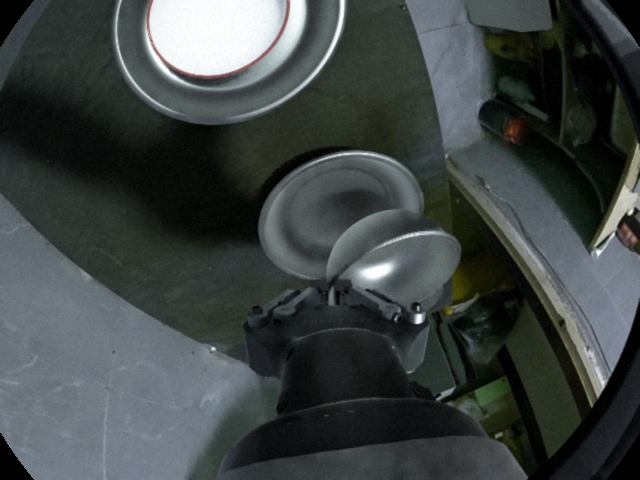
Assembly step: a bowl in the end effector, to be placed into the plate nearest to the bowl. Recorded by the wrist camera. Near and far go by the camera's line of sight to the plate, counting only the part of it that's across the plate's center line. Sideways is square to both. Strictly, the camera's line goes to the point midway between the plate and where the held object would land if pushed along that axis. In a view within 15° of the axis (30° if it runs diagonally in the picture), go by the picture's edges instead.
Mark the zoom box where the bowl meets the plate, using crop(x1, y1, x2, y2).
crop(250, 90, 570, 410)
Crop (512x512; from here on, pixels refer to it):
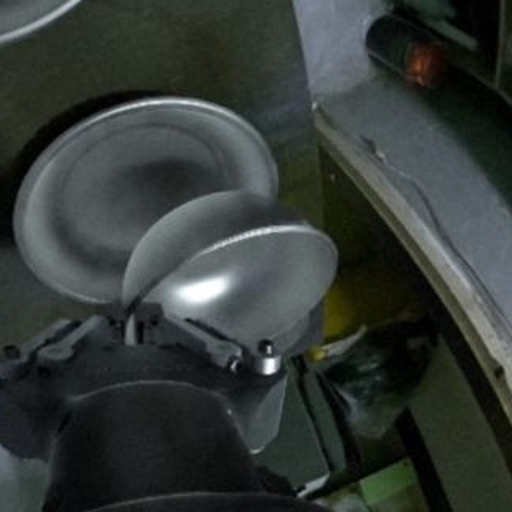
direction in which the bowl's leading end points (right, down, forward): [-0.19, -0.72, 0.66]
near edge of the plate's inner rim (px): (105,121)
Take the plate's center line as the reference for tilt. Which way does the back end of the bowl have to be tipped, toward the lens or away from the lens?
Toward the lens
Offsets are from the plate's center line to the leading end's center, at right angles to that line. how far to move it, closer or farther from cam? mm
closer, 13.8 mm
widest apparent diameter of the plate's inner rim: 253 px
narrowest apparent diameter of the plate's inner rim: 186 px
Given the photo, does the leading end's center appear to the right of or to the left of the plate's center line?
right
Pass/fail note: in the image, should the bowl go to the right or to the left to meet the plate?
To the left
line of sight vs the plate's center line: 45 degrees
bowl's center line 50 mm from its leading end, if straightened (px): (232,307)
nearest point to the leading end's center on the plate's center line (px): (159,242)
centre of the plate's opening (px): (153,225)
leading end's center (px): (204,241)
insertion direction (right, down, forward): [-0.16, -0.69, 0.70]
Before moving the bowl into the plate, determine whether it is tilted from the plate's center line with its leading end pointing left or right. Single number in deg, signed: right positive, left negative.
-1
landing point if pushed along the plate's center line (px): (197,224)
